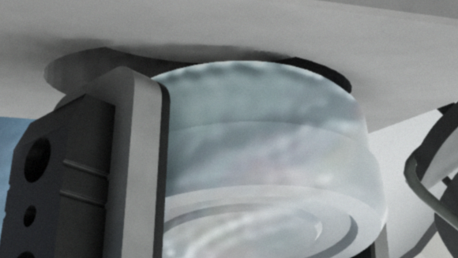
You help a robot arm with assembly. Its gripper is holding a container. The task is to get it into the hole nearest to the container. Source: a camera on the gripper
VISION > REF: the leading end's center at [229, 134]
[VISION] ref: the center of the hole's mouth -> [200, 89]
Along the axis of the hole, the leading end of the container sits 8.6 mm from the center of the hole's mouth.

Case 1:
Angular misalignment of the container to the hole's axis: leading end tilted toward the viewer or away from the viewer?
away
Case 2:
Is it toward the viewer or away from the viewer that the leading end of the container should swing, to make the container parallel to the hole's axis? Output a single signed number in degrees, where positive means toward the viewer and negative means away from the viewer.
+19
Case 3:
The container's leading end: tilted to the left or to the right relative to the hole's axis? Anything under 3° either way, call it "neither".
left
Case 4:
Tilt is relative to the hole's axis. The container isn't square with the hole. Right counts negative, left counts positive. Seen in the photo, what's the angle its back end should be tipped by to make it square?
5°
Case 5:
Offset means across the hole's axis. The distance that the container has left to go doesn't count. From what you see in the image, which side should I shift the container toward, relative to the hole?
The left
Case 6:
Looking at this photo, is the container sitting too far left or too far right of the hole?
It's sitting too far right.
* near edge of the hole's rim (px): [197, 43]
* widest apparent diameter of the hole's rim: 308 px
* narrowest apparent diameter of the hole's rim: 74 px
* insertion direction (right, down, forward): [0.03, -0.99, 0.13]
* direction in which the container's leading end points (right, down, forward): [-0.08, -0.89, 0.44]
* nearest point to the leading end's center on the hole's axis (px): [198, 133]
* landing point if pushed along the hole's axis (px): [230, 90]
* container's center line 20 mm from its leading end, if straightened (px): [225, 241]
